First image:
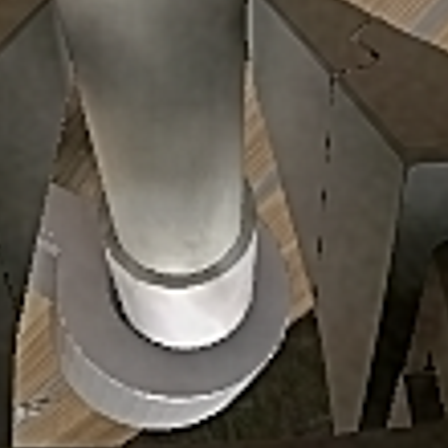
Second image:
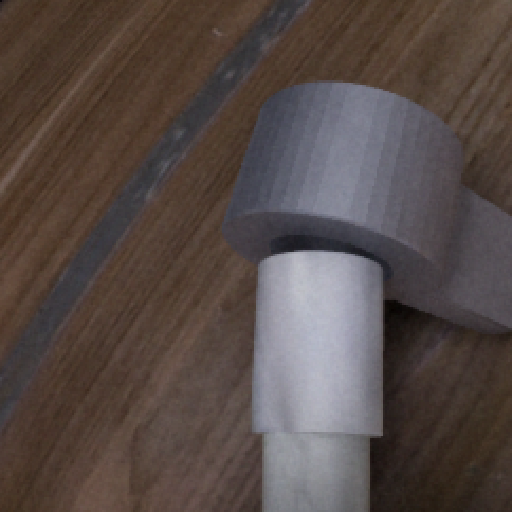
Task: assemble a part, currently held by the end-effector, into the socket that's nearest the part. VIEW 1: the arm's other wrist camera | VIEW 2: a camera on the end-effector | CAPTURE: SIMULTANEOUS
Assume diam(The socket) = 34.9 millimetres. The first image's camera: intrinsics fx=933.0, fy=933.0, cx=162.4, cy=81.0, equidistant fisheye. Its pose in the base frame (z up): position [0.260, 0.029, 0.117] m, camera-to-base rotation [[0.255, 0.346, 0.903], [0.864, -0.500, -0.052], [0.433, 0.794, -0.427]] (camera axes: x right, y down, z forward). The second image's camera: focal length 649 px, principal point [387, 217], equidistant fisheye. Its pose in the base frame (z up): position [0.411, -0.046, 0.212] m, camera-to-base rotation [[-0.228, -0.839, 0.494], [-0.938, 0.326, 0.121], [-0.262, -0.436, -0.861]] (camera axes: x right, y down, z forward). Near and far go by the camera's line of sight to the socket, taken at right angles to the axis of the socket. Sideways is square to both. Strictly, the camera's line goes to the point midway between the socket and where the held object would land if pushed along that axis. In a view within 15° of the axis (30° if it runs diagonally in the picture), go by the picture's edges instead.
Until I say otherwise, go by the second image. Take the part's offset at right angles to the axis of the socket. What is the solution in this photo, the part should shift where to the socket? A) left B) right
B
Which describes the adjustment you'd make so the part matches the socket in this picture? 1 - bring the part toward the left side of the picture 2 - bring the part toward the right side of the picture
2
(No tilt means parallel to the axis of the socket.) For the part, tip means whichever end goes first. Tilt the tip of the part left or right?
Right
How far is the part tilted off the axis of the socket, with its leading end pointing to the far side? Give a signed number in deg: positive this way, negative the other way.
0
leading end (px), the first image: [185, 285]
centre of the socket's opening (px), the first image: [175, 283]
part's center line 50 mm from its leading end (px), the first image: [176, 202]
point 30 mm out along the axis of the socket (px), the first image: [195, 238]
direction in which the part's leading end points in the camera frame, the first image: [0.06, 0.54, 0.84]
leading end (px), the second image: [320, 269]
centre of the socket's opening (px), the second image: [330, 261]
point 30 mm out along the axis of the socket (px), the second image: [305, 367]
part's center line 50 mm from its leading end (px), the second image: [316, 458]
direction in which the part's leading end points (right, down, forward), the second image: [0.00, -0.93, 0.37]
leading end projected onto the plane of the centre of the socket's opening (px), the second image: [323, 257]
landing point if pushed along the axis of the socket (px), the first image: [183, 289]
